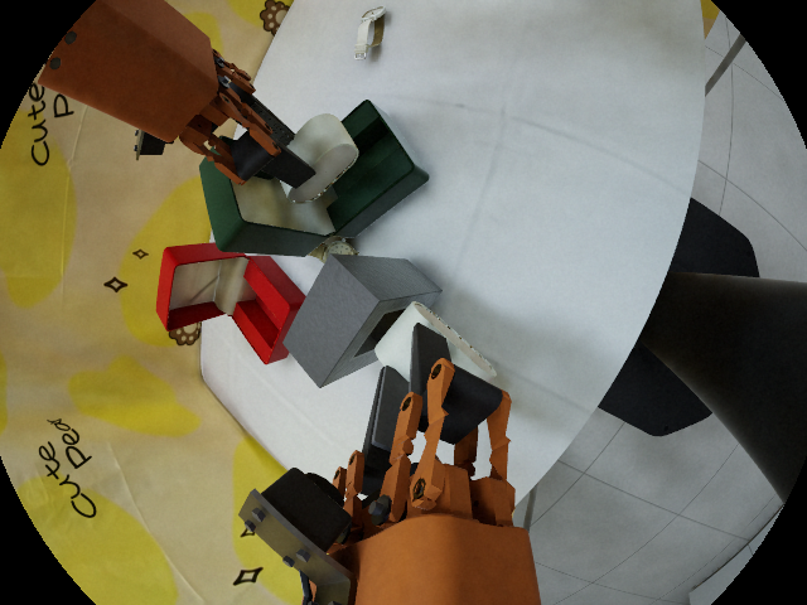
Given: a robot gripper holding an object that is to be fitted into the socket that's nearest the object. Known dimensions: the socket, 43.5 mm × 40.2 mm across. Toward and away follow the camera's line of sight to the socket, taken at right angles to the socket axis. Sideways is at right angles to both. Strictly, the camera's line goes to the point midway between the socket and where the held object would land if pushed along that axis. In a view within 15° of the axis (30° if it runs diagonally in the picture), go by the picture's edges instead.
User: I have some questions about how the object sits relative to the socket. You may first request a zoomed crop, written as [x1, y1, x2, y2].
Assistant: [300, 250, 440, 390]
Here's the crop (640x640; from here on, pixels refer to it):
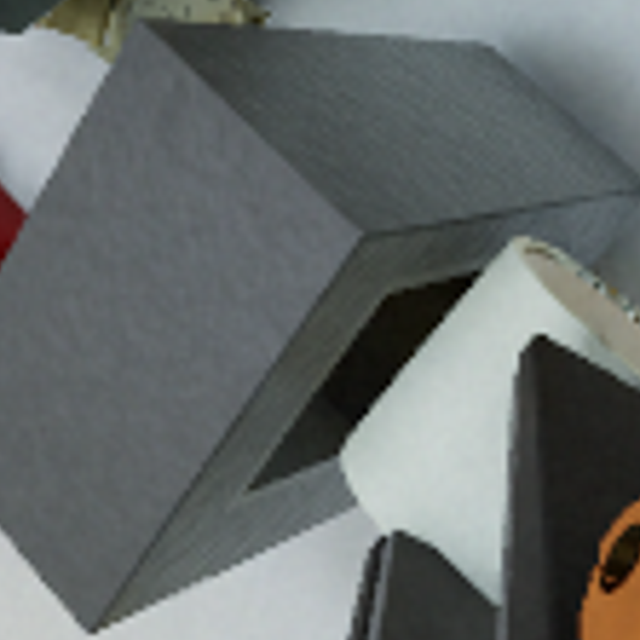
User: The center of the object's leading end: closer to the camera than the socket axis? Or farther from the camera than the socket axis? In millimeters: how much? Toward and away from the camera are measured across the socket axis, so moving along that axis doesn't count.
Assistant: Hard to tell from this view: probably between 13.0 mm closer and 2.0 mm farther. I'd look again from closer, or from another side.
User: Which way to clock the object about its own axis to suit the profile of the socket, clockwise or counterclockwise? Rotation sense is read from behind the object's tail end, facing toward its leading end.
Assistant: counterclockwise
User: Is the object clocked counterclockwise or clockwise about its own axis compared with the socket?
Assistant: clockwise
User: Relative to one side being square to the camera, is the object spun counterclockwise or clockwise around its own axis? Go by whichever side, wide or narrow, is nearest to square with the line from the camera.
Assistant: counterclockwise
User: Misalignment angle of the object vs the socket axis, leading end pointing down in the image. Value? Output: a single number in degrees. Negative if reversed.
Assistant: 1
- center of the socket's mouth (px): [376, 377]
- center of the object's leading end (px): [436, 338]
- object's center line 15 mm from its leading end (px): [506, 403]
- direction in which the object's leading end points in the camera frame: [-0.71, -0.64, 0.28]
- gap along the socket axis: 5.2 mm
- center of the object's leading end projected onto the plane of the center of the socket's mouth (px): [412, 315]
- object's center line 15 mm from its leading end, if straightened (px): [505, 404]
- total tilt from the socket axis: 1°
